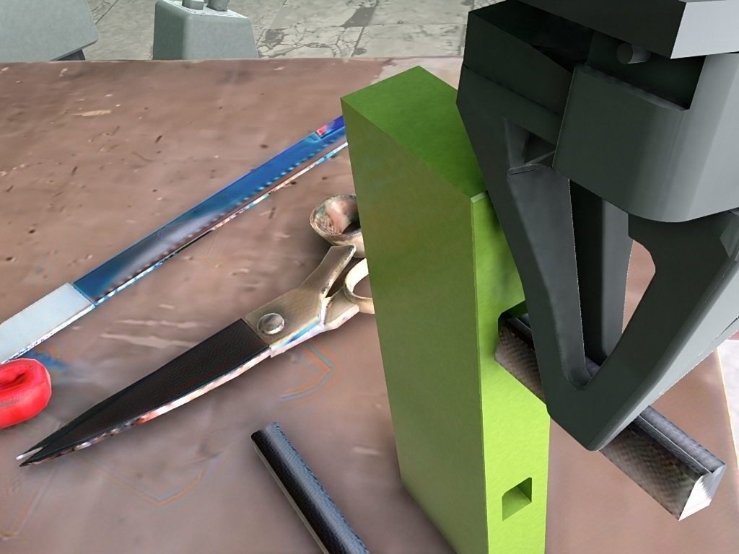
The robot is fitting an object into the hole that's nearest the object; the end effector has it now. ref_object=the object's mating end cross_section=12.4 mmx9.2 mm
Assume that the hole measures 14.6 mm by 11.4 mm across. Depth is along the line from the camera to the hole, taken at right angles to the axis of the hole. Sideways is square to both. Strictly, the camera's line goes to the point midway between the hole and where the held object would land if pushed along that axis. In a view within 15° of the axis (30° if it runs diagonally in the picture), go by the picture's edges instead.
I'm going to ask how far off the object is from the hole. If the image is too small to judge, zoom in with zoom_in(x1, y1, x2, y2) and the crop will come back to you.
zoom_in(450, 270, 580, 400)
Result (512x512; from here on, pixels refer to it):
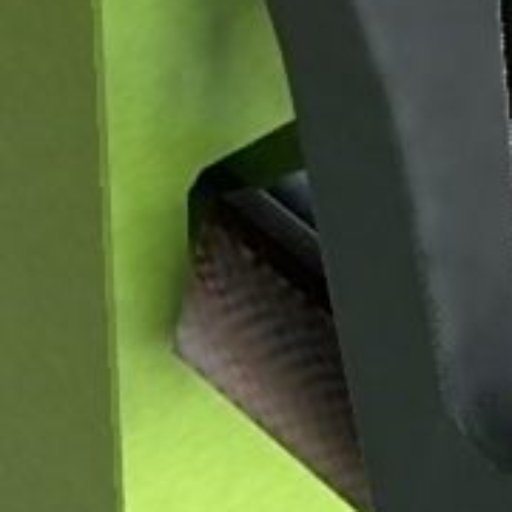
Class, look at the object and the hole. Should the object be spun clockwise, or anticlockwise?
anticlockwise
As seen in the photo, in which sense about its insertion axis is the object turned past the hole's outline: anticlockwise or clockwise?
clockwise
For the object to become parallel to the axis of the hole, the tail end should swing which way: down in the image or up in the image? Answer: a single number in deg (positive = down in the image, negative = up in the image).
1.4
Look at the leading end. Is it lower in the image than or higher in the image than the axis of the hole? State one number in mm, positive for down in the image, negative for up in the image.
2.4
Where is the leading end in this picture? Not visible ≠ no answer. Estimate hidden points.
[247, 258]
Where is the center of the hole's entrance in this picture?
[262, 220]
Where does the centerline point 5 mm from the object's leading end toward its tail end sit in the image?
[301, 303]
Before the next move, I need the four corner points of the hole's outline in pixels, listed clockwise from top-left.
[186, 177], [336, 95], [333, 260], [190, 341]
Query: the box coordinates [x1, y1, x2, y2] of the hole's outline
[186, 95, 336, 341]
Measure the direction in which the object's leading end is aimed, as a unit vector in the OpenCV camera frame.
[-0.53, -0.50, 0.68]
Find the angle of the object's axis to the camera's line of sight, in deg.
56.7°
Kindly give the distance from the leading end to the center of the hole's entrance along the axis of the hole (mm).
1.2 mm
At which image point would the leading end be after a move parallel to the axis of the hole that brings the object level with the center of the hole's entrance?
[235, 247]
